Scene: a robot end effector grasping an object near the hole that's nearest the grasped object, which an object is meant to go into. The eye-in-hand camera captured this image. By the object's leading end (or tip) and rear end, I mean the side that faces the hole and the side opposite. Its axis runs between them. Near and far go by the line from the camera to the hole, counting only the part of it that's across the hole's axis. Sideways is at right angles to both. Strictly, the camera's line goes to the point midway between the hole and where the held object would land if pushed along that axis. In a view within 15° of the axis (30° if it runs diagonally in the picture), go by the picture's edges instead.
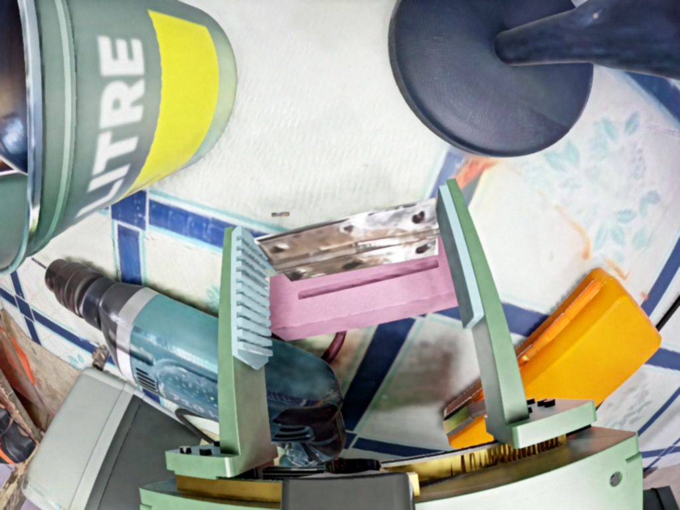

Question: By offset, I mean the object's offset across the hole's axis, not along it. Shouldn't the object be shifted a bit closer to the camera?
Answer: No

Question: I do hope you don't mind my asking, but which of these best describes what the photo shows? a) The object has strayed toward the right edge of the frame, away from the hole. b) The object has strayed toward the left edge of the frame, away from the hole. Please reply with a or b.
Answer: a

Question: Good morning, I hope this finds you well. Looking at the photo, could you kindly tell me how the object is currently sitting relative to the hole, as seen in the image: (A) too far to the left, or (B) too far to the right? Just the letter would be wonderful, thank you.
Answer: B

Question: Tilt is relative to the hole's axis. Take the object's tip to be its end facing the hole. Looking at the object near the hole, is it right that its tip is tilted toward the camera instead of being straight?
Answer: No

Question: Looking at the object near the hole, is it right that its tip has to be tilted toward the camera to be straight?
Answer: Yes

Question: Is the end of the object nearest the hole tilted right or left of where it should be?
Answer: left

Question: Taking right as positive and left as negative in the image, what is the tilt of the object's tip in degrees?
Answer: -5°

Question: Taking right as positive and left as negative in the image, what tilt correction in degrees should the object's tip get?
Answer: 5°
